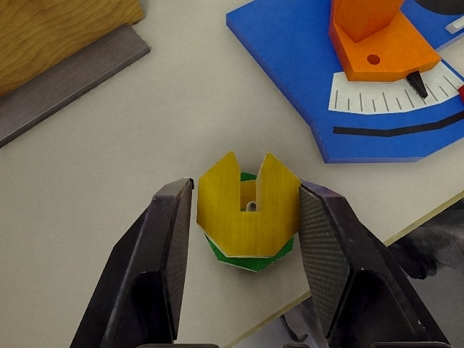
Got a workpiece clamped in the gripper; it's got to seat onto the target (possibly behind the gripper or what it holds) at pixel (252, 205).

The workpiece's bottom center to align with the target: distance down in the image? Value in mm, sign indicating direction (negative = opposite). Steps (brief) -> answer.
Bottom at [246, 208], target at [252, 205]
Gap along the axis ≈ 20.6 mm
Pushed straight on, it lands at [245, 218]
Its miss has a component of 12.8 px down in the image
Scale that way ≈ 2.18 px/mm
Offset = 12.8 / 2.18 = 5.9 mm
=> -5.9
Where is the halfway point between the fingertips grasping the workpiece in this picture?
[248, 179]
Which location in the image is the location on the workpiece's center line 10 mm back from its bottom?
[249, 202]
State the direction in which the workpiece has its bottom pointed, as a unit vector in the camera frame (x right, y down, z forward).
[-0.06, 0.31, 0.95]
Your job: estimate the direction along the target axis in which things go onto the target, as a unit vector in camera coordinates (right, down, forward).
[0.01, 0.33, 0.94]
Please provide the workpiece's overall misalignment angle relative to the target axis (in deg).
4
